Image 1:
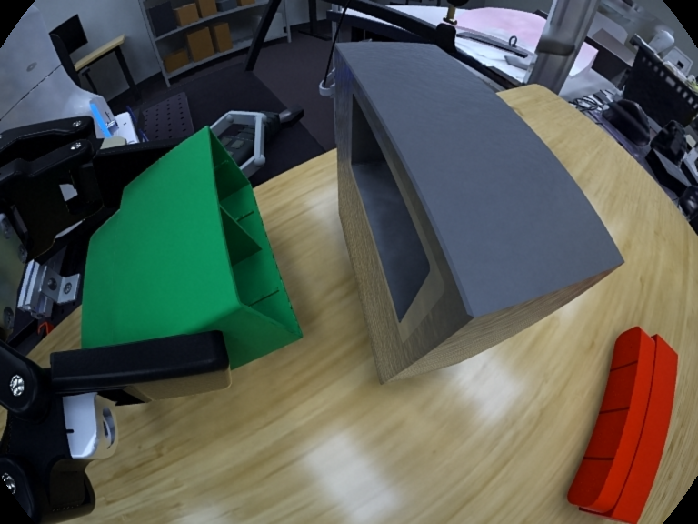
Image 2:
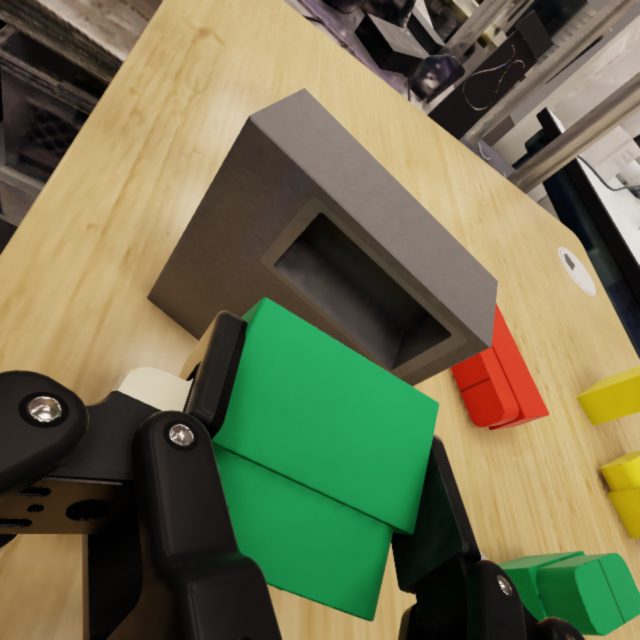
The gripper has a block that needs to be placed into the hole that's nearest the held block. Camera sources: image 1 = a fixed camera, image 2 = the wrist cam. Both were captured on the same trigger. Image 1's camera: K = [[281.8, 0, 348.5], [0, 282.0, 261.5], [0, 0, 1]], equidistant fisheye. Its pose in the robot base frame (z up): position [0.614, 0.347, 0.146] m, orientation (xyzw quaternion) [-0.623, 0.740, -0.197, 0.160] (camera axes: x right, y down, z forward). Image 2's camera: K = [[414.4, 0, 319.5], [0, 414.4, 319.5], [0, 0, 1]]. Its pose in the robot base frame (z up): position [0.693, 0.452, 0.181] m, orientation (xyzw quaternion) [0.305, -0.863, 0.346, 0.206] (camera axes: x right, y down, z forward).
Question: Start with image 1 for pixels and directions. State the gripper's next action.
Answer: Swing the block's back end 18 degrees up in the image and 2 degrees closer to the camera, pivoting on its leading end. Shift the block 2.0 mm farther from the camera. Then push it straight in.
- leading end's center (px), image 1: [246, 219]
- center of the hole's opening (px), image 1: [375, 196]
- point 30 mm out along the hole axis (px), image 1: [269, 213]
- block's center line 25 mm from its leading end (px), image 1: [177, 262]
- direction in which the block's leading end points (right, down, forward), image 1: [0.89, -0.46, 0.00]
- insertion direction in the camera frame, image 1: [0.98, -0.17, 0.11]
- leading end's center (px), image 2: [331, 366]
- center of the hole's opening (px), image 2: [359, 299]
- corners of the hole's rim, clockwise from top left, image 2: [320, 210], [453, 335], [390, 370], [272, 265]
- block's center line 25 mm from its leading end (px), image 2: [304, 443]
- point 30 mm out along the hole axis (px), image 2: [332, 351]
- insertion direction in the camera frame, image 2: [0.36, -0.60, 0.72]
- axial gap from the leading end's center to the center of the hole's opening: 36.3 mm
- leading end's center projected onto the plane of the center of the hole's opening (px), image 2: [364, 300]
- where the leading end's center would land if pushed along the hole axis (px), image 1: [377, 197]
